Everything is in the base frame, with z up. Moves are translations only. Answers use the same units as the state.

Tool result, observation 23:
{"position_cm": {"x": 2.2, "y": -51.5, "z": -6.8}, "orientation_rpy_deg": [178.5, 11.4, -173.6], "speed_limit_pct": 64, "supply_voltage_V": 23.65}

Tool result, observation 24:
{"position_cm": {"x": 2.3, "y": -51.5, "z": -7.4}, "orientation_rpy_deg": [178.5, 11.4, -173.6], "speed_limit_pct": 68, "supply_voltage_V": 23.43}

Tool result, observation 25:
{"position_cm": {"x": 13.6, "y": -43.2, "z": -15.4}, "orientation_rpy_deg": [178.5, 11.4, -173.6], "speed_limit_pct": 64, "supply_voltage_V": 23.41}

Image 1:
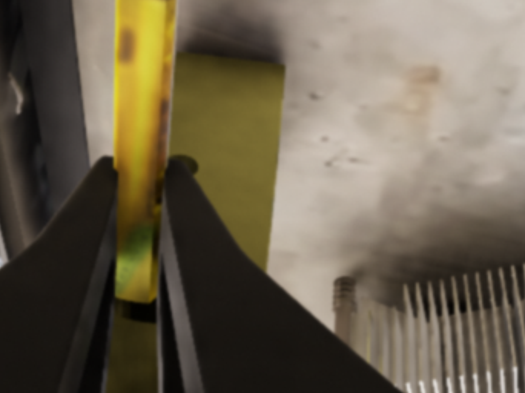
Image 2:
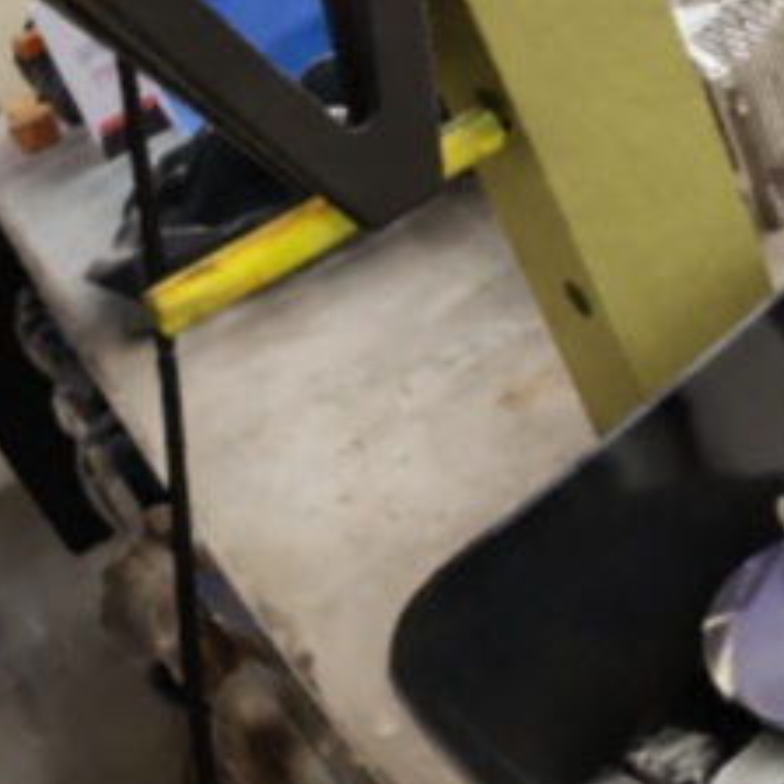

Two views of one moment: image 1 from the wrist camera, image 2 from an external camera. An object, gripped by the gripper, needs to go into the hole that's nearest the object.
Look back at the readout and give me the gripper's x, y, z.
{"x": 13.6, "y": -43.2, "z": -15.4}
